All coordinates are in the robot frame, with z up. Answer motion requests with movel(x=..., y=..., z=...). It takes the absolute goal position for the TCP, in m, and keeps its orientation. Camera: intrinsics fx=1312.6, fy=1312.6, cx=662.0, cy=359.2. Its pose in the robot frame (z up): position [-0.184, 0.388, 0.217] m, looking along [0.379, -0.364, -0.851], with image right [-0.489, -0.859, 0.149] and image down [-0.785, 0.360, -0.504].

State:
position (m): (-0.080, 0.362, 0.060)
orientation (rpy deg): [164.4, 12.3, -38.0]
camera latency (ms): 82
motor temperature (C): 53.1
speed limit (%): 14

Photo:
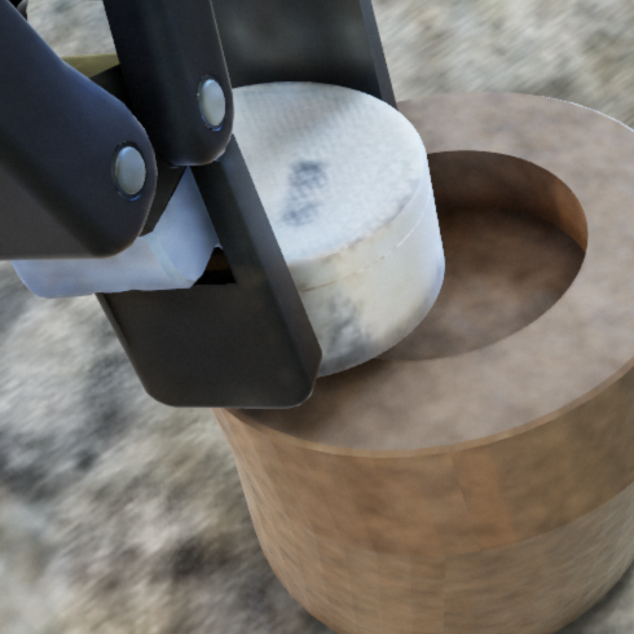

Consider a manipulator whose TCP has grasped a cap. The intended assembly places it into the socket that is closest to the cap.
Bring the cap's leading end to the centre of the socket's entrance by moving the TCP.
movel(x=-0.083, y=0.342, z=0.060)

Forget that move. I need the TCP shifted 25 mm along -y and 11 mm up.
movel(x=-0.080, y=0.337, z=0.071)
